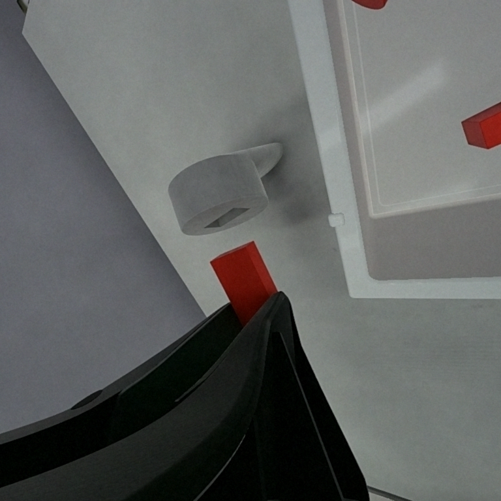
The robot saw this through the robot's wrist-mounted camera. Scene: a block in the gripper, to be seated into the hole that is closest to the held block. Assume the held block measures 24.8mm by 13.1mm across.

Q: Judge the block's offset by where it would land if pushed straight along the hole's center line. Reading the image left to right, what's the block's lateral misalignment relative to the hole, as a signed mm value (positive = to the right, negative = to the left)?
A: -3.7 mm
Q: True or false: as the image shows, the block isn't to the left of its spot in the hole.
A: False
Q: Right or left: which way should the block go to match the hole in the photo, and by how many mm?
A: Right, 3.7 mm
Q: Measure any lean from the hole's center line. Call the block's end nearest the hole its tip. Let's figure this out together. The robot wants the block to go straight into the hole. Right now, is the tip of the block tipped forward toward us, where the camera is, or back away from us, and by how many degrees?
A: Forward toward us, 14 degrees.
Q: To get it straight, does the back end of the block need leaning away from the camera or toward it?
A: Toward the camera
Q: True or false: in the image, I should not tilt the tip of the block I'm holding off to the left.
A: True
